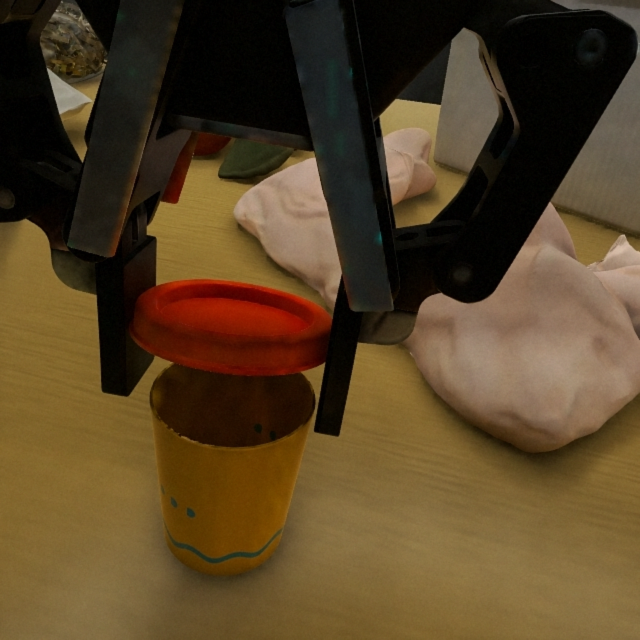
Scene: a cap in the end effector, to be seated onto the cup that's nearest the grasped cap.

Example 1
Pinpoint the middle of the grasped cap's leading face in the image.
(234, 335)

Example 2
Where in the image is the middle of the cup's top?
(233, 393)

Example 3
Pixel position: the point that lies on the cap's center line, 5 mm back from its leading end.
(235, 316)

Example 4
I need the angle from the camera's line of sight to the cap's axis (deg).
69.7

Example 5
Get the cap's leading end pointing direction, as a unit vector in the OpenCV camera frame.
[-0.13, 0.94, 0.31]

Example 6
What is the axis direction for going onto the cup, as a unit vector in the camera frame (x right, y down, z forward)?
[-0.09, 0.86, 0.51]

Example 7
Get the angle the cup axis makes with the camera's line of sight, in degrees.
52.2

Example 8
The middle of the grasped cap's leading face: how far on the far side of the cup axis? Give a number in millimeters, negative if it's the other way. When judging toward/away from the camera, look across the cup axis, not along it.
-0.4

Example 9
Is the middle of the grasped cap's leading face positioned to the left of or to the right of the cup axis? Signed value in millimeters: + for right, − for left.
-0.1

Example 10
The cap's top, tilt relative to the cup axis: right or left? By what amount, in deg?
3.7° right

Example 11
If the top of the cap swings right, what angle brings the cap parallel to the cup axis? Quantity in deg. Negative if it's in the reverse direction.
-3.7

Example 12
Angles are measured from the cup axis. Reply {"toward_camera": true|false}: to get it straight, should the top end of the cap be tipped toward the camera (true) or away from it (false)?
{"toward_camera": true}

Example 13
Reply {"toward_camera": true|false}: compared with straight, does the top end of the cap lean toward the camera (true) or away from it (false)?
{"toward_camera": false}
